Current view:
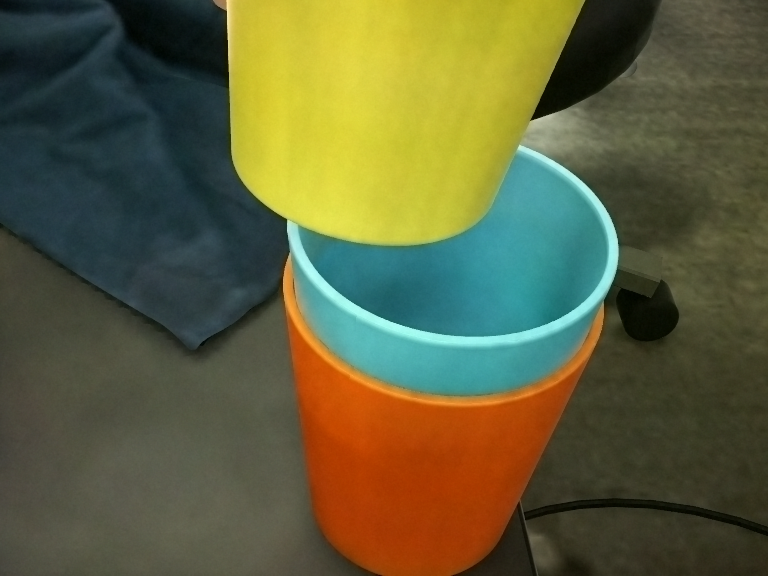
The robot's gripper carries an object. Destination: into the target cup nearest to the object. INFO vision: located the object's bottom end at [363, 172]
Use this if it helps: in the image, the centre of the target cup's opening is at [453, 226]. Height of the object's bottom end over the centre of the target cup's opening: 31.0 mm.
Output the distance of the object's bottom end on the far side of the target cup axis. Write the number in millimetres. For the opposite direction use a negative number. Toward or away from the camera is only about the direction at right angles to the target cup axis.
-23.9
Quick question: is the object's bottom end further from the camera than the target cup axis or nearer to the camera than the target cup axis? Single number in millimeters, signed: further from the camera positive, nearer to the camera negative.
-23.9
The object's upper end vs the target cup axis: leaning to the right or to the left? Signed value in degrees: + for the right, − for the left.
4.5
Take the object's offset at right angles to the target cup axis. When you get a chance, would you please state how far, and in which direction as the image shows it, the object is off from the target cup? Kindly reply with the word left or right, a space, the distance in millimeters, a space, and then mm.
left 21.5 mm
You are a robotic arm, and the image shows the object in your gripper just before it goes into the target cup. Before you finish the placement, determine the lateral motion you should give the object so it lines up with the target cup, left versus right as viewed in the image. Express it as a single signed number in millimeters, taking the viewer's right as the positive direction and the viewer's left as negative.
+21.5 mm
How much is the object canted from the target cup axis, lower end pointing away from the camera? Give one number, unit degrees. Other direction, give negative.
-6.2
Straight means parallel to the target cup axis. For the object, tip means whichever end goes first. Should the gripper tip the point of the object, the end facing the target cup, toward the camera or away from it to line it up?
Away from it
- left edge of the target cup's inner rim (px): [298, 205]
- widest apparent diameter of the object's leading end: 265 px
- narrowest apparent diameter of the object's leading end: 139 px
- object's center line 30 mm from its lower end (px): [389, 44]
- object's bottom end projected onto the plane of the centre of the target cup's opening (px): [352, 281]
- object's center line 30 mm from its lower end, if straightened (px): [375, 50]
